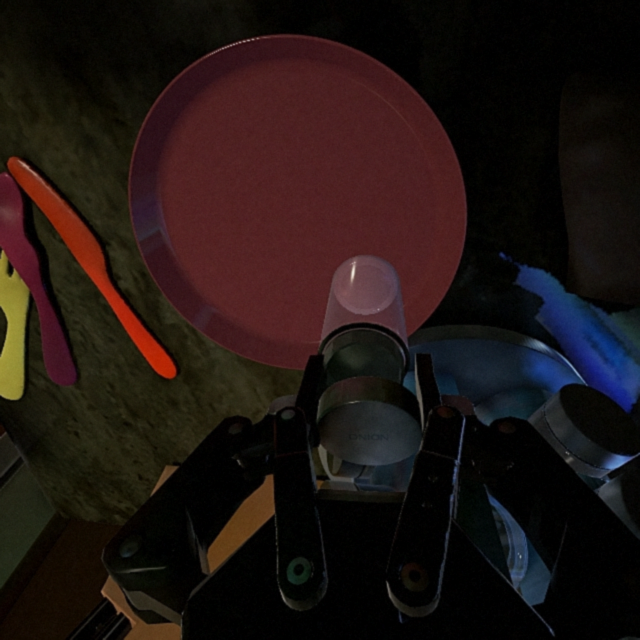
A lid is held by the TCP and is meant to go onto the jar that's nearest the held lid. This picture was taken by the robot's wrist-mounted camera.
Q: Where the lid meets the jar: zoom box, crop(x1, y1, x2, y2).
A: crop(290, 300, 460, 470)
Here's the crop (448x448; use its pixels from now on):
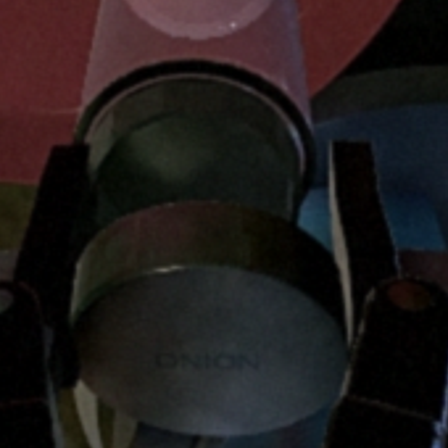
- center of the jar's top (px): (190, 199)
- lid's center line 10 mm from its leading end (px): (206, 344)
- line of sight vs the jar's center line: 40.2°
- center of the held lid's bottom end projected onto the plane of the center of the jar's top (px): (208, 234)
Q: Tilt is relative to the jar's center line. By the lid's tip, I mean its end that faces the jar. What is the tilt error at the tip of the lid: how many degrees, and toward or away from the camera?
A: 6.3° toward the camera
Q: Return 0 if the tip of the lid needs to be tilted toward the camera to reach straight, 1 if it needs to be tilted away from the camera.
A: 1
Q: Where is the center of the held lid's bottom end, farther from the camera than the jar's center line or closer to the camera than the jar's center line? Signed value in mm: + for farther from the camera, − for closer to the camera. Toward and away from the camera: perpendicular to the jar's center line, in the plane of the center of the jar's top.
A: 8
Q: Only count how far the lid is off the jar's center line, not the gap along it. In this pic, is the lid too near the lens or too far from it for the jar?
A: Too far
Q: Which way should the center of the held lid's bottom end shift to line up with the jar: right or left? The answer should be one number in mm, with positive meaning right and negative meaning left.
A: -3
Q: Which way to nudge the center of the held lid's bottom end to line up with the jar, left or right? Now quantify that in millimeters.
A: left, 3 mm
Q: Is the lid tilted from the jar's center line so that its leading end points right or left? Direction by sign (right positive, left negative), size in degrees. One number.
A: 0.5
